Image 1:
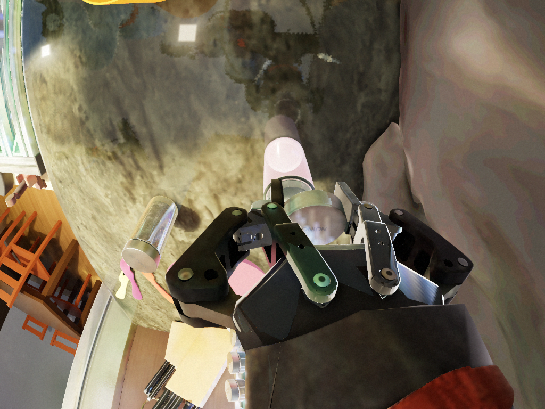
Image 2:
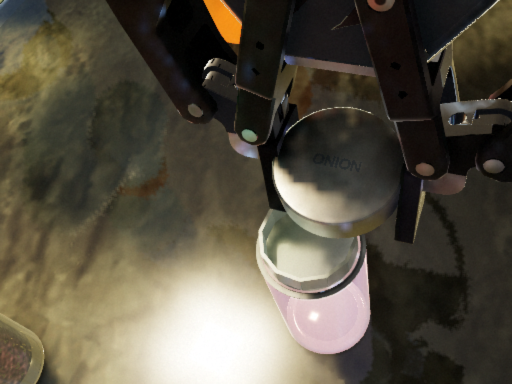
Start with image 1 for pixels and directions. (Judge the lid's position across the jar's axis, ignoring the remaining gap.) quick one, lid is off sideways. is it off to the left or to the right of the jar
to the right
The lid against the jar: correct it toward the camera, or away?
away
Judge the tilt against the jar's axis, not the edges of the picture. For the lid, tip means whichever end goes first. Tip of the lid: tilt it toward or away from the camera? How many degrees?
Away, 6°
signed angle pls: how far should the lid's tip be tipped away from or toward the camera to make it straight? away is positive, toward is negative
+6°
